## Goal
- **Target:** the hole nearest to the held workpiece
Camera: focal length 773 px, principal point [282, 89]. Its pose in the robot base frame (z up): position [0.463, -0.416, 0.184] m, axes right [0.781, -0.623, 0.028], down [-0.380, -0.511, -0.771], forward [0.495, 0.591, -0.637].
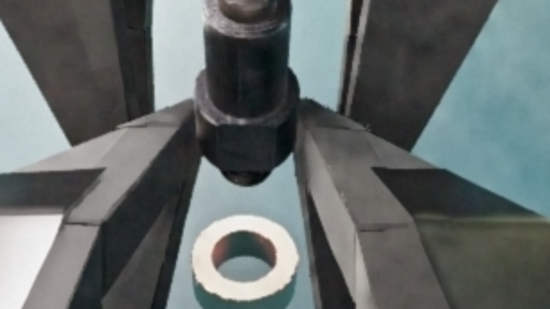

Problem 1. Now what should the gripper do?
Swing the held workpiece's top 11° away from the viewer, pivoting on its leading end. Shift the held workpiece 2 mm toward the viewer. Then guide it straight in.
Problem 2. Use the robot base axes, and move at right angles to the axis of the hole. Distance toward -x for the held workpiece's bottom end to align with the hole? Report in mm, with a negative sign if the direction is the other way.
1
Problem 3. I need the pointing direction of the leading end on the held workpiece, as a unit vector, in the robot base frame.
[0.11, 0.16, -0.98]
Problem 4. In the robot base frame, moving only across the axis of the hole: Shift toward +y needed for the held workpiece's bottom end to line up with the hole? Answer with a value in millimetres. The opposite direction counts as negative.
-1
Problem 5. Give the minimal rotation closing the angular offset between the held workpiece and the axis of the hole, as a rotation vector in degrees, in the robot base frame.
[-9, 6, 0]
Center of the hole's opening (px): [244, 255]
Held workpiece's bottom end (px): [245, 166]
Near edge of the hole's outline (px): [244, 282]
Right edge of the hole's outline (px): [277, 255]
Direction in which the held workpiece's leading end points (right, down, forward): [-0.04, 0.63, 0.77]
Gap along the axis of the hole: 28 mm
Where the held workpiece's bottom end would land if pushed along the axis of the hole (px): [245, 250]
